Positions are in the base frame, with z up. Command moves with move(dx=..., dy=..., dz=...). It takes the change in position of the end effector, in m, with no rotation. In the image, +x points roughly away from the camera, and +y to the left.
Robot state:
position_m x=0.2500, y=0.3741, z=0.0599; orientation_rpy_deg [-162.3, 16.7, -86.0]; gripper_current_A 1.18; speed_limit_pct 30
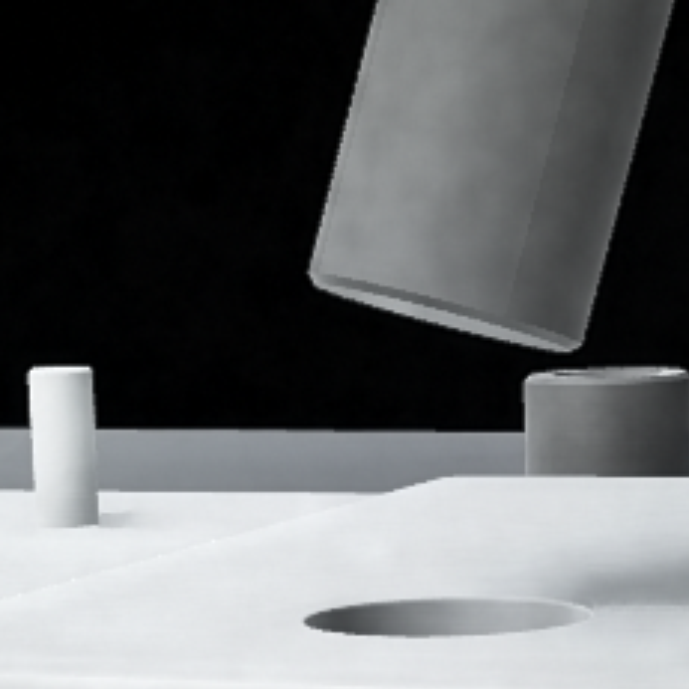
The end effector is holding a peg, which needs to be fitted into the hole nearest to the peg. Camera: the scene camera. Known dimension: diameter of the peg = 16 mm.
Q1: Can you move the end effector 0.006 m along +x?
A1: move(dx=0.0060, dy=0.0000, dz=0.0000)
